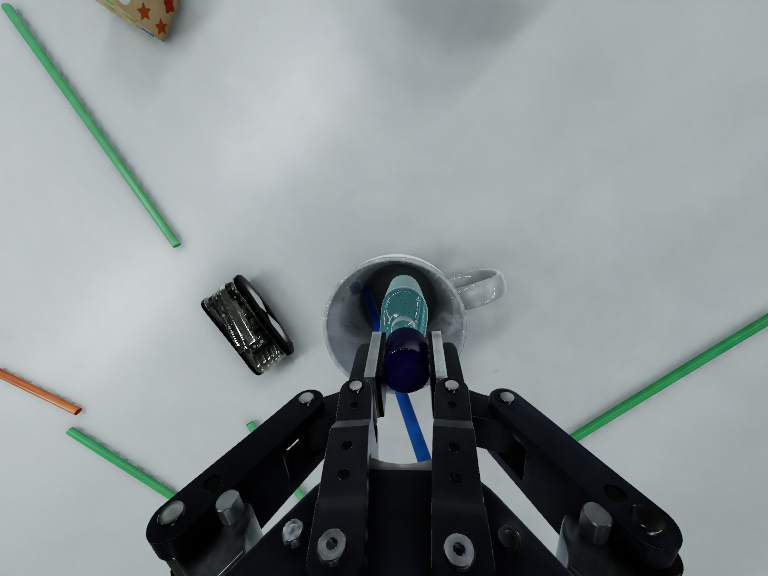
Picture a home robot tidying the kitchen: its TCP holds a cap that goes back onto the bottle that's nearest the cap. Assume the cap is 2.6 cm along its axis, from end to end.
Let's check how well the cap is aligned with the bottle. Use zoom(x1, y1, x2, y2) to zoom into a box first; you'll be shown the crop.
zoom(350, 290, 450, 390)
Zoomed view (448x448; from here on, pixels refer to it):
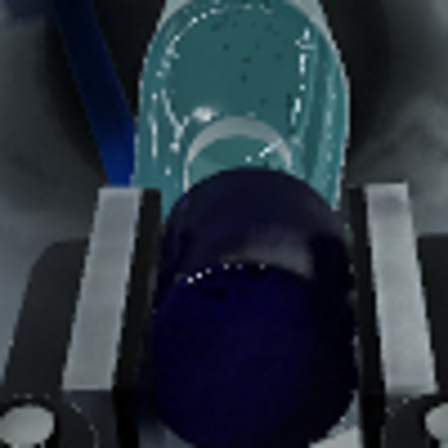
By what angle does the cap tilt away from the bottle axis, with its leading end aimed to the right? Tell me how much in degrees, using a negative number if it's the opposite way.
1
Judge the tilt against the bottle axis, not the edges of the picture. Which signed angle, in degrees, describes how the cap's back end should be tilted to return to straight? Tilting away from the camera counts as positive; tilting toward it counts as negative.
-7°
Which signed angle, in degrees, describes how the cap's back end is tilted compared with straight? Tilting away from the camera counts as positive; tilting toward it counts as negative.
+7°
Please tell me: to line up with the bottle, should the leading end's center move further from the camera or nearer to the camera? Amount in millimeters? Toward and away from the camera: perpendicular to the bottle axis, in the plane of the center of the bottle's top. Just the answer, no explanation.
Nearer, 0.5 mm
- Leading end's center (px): (252, 252)
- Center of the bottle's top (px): (241, 170)
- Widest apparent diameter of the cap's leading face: 188 px
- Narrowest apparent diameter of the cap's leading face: 170 px
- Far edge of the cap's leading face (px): (250, 336)
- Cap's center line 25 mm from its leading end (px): (247, 359)
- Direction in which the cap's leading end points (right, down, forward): [0.09, -0.27, 0.96]
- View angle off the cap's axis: 26°
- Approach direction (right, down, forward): [0.07, -0.15, 0.99]
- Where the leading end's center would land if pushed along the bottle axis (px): (253, 173)
